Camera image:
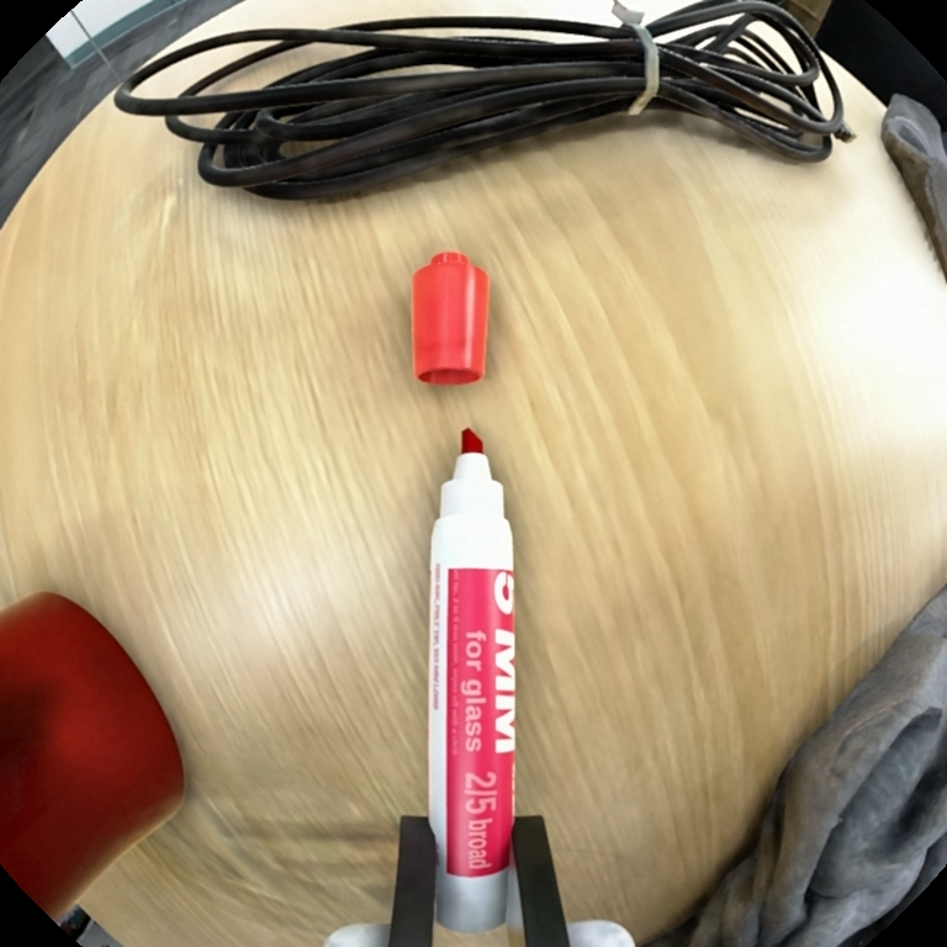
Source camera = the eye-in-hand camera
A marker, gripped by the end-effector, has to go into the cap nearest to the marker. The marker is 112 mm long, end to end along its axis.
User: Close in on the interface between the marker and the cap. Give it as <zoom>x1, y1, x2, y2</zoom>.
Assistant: <zoom>290, 320, 570, 600</zoom>
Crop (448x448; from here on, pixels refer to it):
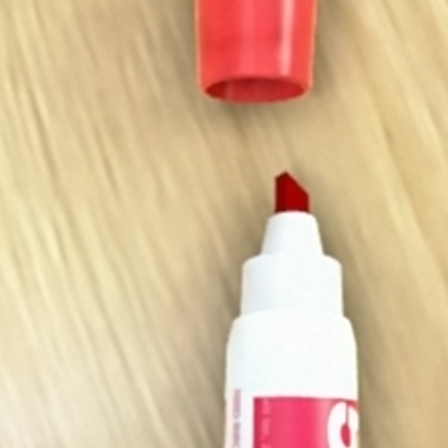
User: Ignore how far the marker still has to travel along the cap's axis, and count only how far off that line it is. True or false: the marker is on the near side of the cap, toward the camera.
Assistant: False
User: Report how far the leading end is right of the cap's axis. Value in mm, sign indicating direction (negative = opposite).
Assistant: 4.6
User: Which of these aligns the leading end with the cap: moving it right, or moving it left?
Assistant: Left
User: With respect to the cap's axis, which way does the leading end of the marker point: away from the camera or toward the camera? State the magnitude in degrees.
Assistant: Away, 16°
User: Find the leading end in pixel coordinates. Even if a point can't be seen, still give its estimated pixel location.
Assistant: [287, 175]
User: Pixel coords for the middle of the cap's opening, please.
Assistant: [254, 90]
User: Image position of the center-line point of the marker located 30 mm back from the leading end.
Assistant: [286, 395]
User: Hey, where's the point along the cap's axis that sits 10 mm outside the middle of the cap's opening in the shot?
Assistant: [253, 163]
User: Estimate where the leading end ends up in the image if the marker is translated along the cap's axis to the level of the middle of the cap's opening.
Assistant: [287, 98]
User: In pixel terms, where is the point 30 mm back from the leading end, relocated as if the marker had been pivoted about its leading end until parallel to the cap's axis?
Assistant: [287, 392]
